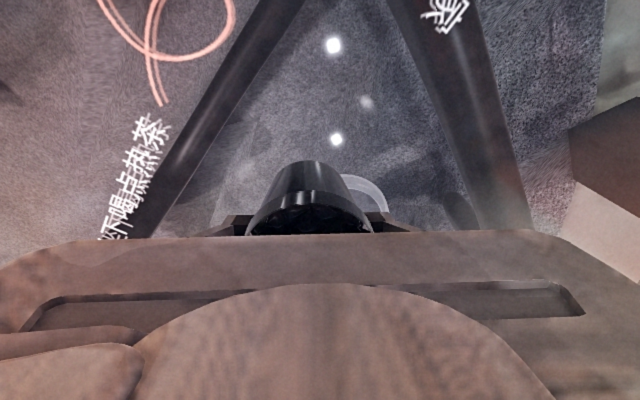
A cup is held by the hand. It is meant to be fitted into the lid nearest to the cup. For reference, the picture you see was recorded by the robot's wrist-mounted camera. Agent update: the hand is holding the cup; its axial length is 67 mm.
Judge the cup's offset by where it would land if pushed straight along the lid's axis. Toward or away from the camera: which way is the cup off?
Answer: Toward the camera
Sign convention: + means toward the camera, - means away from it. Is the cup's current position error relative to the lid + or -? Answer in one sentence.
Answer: The error is +.
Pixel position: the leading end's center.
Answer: [308, 195]
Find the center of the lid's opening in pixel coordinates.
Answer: [342, 224]
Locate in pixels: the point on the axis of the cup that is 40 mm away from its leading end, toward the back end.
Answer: [309, 230]
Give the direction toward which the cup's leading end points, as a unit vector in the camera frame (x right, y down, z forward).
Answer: [-0.05, -0.49, 0.87]
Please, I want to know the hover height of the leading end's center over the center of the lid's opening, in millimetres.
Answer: 4 mm
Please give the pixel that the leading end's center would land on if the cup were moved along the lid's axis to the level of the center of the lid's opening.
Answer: [308, 192]
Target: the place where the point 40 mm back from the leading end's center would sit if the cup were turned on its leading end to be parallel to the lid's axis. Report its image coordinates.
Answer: [308, 231]
